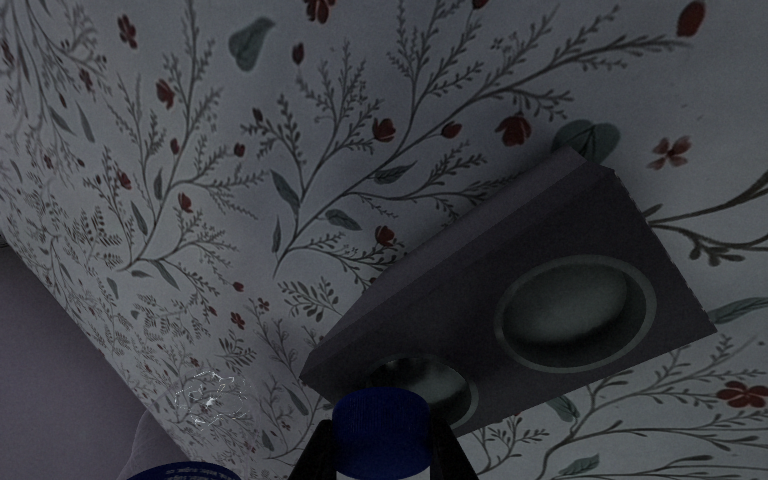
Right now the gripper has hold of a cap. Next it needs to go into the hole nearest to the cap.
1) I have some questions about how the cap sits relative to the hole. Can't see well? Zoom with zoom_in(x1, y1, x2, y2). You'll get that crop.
zoom_in(250, 200, 530, 480)
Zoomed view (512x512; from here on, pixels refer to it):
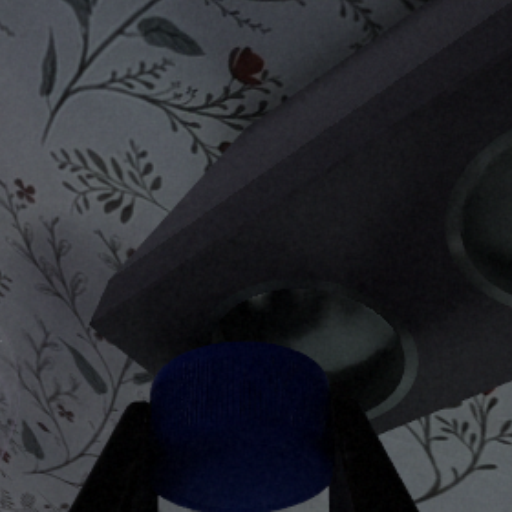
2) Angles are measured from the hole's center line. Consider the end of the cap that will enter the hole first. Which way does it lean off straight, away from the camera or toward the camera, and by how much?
Toward the camera, 7°
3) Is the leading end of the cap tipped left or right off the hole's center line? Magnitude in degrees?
left, 8 deg
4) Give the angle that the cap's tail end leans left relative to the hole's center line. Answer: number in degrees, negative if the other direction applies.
-8
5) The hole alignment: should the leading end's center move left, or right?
right
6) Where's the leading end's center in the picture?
(240, 392)
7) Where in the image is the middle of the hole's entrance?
(305, 359)
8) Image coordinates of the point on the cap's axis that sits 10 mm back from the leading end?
(241, 460)
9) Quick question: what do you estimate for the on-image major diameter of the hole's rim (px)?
194 px
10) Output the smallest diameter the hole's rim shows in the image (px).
131 px
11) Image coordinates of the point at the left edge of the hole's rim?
(211, 348)
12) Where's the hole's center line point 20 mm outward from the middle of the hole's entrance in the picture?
(304, 484)
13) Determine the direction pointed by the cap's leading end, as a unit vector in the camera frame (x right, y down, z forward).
[-0.03, -0.53, 0.85]
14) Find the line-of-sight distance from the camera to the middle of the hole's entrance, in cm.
10.9 cm
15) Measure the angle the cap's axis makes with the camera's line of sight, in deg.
63 deg
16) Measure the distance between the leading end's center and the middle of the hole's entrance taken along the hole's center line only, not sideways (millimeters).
7.1 mm
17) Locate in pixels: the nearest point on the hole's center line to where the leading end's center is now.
(305, 398)
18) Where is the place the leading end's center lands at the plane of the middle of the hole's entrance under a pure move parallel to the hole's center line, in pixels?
(245, 354)
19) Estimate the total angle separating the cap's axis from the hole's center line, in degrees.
11 deg
